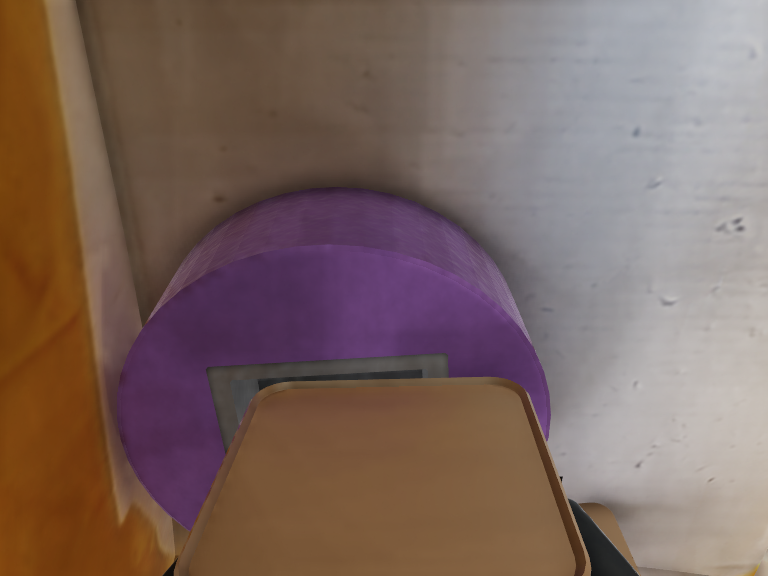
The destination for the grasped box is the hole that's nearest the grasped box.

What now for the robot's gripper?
Tilt the grasped box's tail end 3 deg to the right and 8 deg further from the camera, pivoting on its leading end. Shift the grasped box 12.3 mm to the left and 23.8 mm further from the camera. Then slide it straight in.
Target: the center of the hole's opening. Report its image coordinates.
x=336, y=440
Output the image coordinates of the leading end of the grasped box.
x=393, y=472
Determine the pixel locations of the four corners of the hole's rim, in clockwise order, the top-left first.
x=227, y=380, x=429, y=368, x=431, y=492, x=255, y=502
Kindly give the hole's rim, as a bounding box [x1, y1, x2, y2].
[227, 368, 431, 502]
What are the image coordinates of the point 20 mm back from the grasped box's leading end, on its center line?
x=391, y=555
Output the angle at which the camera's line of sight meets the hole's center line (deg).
43 deg
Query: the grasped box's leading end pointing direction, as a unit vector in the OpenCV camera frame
[0.03, -0.35, 0.94]
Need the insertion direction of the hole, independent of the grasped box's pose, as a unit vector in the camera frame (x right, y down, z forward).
[-0.02, -0.49, 0.87]
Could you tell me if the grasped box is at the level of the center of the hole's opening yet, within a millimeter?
No
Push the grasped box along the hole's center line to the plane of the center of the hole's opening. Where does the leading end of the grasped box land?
x=388, y=364
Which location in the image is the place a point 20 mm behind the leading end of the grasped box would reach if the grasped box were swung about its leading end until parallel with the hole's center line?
x=398, y=569
